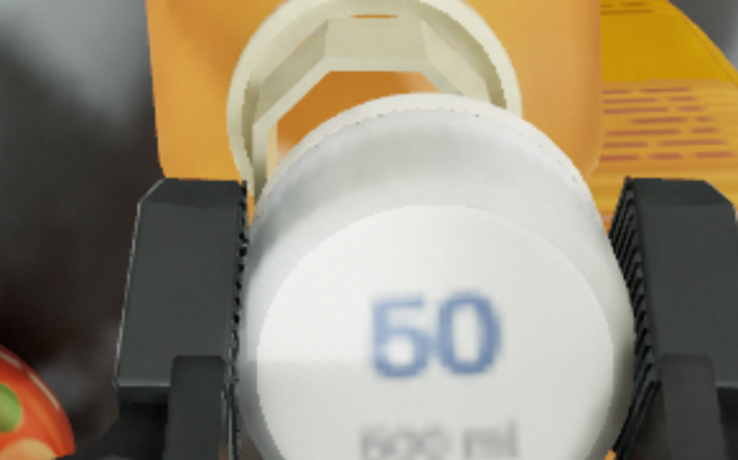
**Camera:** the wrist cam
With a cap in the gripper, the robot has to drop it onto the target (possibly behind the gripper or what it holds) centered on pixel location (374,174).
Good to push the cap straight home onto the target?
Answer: Not yet. Shift the cap 5 mm left and 2 mm to the near side. Then slide it straight on.
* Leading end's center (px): [425, 264]
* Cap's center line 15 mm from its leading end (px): [431, 339]
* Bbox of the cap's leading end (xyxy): [246, 92, 604, 428]
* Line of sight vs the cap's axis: 24 deg
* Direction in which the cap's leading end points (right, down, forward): [0.02, -0.19, 0.98]
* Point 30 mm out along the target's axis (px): [374, 296]
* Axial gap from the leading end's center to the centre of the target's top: 19 mm
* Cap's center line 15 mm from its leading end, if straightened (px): [431, 337]
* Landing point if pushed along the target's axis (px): [419, 189]
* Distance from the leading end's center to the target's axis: 5 mm
